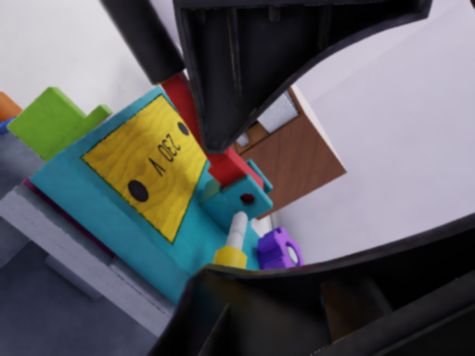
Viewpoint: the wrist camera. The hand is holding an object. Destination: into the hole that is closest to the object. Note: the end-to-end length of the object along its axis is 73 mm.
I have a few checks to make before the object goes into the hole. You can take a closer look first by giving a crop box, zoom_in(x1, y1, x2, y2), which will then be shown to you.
zoom_in(180, 160, 290, 270)
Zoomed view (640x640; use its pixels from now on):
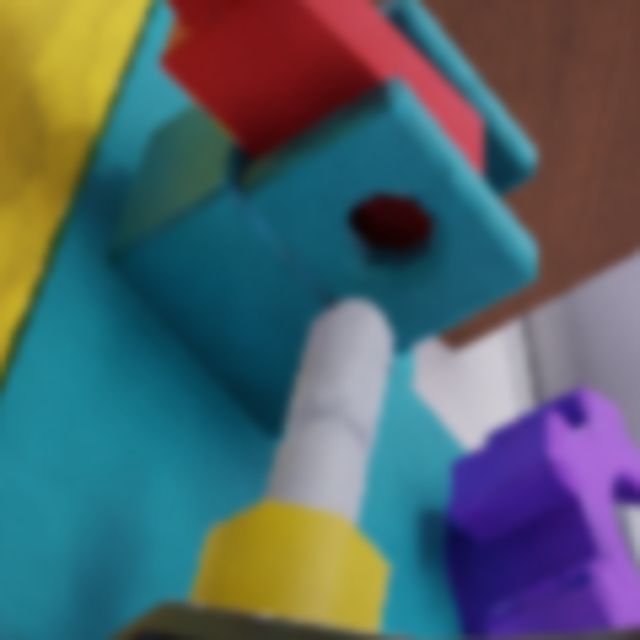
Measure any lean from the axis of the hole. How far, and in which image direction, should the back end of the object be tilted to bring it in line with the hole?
3.1° to the right
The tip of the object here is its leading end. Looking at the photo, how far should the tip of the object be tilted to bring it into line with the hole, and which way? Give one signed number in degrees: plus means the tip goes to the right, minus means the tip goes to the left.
-3.1°
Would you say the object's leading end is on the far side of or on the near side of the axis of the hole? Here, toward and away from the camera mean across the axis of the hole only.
Near side
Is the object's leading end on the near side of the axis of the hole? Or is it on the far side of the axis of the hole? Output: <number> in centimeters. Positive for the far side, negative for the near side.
-0.32
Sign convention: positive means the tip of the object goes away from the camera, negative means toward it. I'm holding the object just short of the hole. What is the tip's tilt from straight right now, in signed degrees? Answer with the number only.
-1.7
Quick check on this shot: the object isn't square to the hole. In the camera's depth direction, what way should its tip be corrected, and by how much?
Away from the camera, 1.7°
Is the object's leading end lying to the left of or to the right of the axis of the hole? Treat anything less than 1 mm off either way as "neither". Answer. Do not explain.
Left
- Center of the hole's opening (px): (389, 238)
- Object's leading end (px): (357, 318)
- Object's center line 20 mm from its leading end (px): (324, 454)
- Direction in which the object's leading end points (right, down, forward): [0.16, -0.50, 0.85]
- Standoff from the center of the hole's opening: 1.99 cm
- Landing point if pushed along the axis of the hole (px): (373, 211)
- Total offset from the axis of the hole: 0.39 cm
